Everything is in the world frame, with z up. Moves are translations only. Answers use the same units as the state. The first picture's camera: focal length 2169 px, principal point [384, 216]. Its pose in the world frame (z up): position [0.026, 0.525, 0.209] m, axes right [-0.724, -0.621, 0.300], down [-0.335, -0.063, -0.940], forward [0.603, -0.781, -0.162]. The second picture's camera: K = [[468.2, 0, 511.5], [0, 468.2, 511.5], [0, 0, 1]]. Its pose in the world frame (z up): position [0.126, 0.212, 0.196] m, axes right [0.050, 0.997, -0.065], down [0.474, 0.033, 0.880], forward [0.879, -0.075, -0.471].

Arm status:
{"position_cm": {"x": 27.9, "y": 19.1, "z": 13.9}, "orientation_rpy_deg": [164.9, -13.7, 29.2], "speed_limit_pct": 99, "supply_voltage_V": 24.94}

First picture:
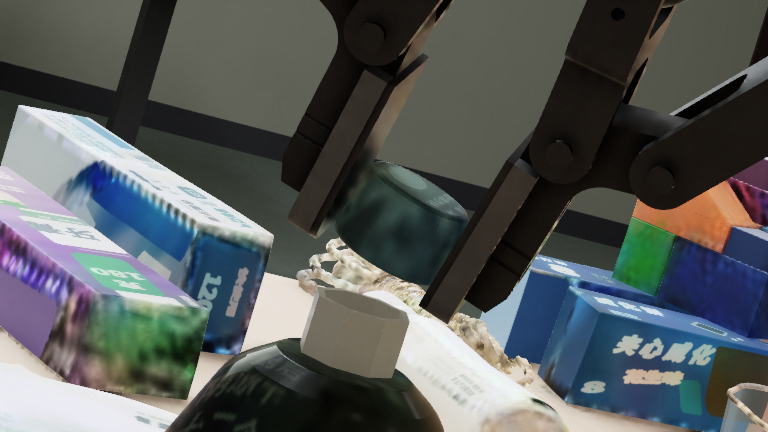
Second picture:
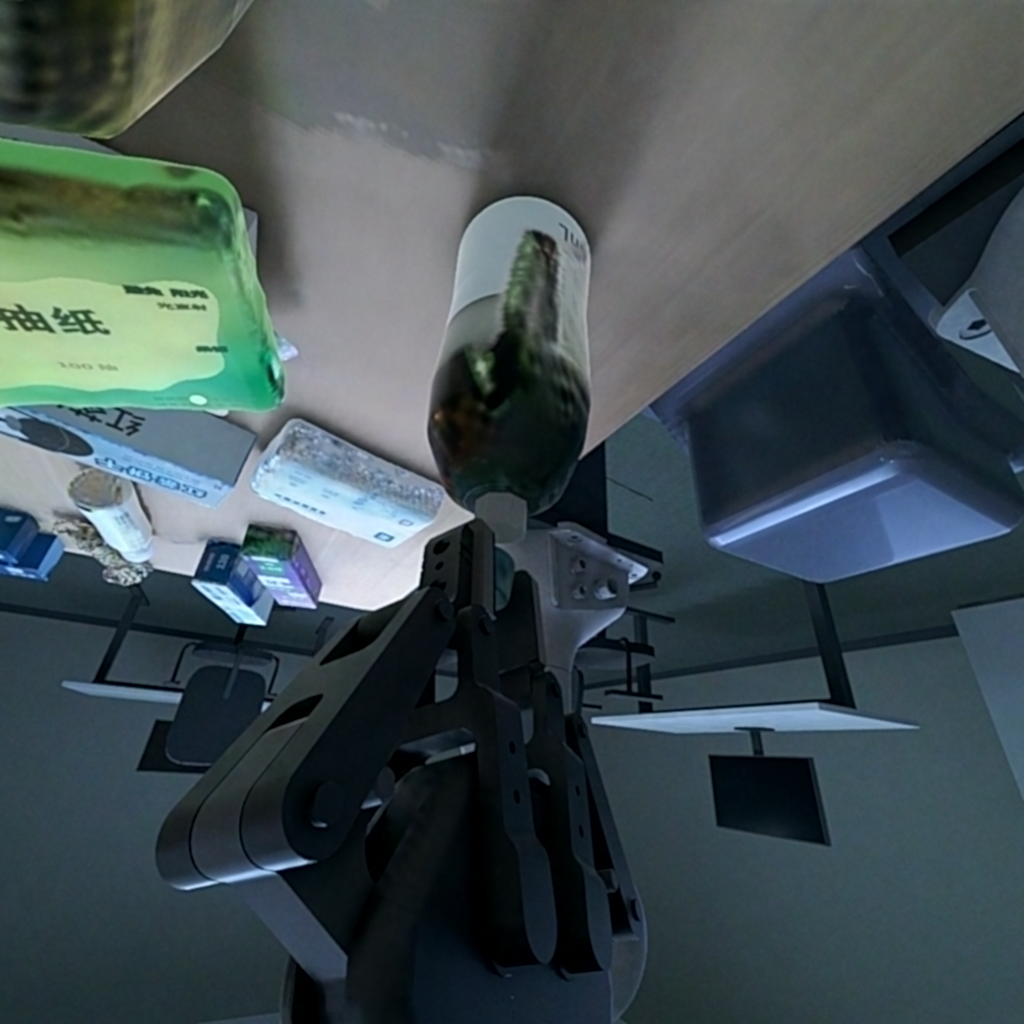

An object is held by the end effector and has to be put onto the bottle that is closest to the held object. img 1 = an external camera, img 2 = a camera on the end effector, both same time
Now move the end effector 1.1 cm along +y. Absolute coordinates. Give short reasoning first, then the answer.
Now at {"x": 27.9, "y": 19.1, "z": 13.9}
Move by {"x": 0.0, "y": 1.1, "z": 0.0}
x: 27.9 + 0.0 = 27.9
y: 19.1 + 1.1 = 20.2
z: 13.9 + 0.0 = 13.9
So: {"x": 27.9, "y": 20.2, "z": 13.9}

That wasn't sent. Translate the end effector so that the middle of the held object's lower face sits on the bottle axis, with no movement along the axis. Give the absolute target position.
{"x": 27.6, "y": 19.7, "z": 13.9}
